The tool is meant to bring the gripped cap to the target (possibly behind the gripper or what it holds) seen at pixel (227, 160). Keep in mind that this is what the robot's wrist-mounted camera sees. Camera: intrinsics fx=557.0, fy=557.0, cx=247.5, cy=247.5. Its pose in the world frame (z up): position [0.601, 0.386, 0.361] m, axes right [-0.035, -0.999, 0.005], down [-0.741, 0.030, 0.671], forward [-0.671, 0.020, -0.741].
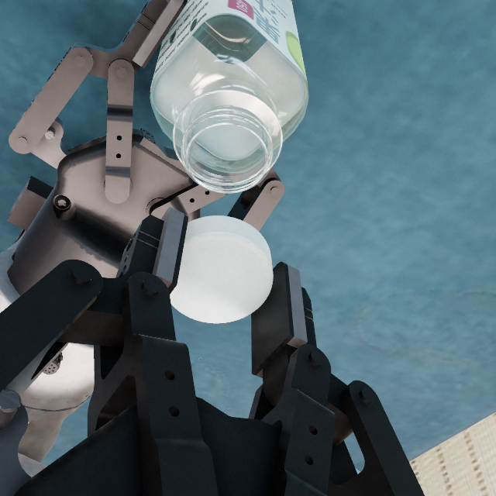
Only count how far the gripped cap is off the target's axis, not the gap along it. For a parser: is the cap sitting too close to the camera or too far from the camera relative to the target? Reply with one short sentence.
It is too far from the camera.
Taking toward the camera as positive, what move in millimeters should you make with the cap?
20 mm
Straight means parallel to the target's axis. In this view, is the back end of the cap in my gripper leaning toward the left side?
No
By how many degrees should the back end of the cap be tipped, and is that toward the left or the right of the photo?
2.3°, toward the left.
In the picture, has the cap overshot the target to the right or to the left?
It has overshot to the left.
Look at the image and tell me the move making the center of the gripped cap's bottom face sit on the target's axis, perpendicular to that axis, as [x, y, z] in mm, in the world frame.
[19.7, -3.9, 0.0]
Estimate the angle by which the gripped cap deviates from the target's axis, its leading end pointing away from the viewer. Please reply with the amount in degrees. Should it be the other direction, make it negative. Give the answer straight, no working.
9.5
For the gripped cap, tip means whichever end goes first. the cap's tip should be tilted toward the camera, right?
yes
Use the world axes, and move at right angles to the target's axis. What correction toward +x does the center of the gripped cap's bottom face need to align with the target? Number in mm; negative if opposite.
20
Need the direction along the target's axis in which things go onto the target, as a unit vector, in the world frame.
[0.00, 0.00, -1.00]
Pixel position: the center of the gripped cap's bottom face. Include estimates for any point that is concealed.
(217, 262)
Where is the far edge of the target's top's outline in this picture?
(225, 194)
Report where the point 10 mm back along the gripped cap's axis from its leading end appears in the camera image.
(217, 278)
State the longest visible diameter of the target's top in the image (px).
84
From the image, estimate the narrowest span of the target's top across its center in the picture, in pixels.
71
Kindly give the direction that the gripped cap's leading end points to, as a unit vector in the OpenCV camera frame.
[-0.06, -0.54, 0.84]
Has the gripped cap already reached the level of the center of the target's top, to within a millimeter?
no
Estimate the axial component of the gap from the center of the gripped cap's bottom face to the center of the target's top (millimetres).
36
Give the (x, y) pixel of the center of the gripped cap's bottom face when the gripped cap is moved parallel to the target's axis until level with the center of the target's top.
(220, 201)
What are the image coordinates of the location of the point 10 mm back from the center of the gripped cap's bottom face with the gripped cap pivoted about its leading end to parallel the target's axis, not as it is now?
(216, 282)
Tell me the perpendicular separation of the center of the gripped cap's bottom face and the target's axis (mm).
20
